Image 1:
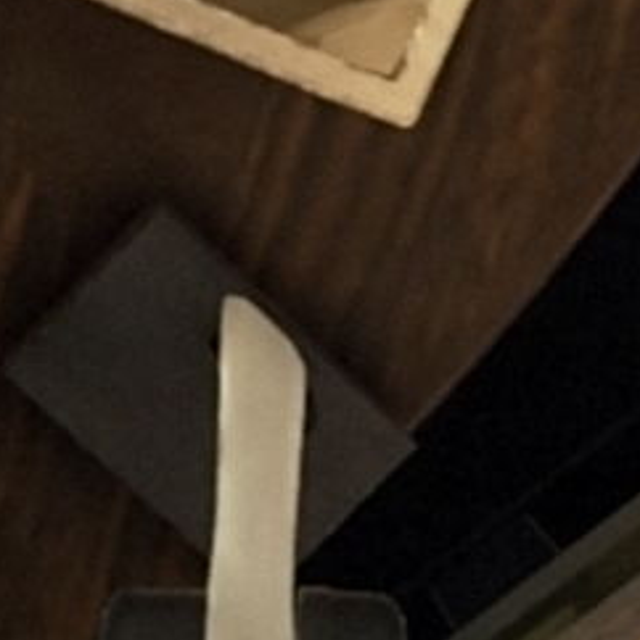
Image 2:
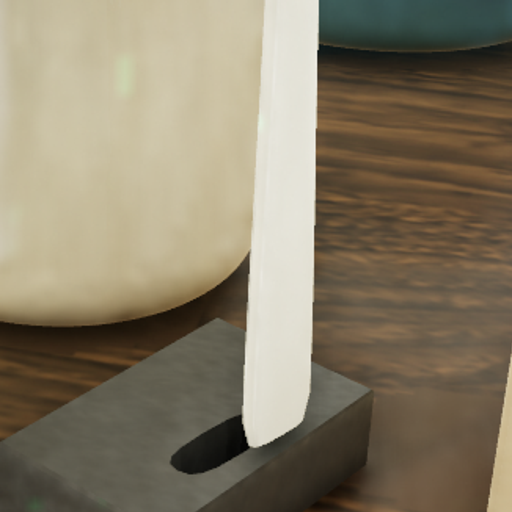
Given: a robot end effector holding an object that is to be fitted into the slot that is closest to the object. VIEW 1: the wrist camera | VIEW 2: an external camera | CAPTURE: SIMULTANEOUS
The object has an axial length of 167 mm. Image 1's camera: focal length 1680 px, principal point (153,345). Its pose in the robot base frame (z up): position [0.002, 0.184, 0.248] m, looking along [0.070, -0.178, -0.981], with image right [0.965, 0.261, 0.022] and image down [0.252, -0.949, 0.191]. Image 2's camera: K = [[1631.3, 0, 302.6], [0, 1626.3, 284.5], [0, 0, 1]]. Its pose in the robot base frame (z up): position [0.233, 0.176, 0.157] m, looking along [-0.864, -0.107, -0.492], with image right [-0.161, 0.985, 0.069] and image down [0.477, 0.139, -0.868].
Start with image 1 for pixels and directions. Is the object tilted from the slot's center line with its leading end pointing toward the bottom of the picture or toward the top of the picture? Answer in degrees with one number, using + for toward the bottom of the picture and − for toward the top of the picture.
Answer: -1
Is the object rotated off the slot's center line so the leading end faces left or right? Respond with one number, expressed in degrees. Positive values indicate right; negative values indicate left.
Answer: +5
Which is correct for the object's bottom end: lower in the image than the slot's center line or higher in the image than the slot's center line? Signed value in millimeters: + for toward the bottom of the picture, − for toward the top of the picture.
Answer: -8
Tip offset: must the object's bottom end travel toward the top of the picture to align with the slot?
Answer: no
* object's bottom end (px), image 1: (264,329)
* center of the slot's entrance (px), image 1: (264,380)
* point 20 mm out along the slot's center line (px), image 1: (277,413)
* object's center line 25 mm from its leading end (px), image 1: (263,368)
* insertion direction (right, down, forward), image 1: [-0.02, -0.19, 0.98]
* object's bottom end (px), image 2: (275,431)
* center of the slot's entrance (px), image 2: (223,442)
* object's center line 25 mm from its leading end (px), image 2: (281,280)
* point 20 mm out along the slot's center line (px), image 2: (229,328)
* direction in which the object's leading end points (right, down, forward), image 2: [-0.04, 0.91, 0.41]
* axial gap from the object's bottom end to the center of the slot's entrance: 2 mm
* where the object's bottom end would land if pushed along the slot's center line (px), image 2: (275,441)
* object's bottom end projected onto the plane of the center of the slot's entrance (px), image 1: (263,326)
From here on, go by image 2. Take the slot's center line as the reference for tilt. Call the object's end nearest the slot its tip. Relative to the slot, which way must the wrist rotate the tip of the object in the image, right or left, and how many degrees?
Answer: Left, 2 degrees
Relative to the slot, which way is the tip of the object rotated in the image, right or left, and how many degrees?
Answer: Right, 2 degrees
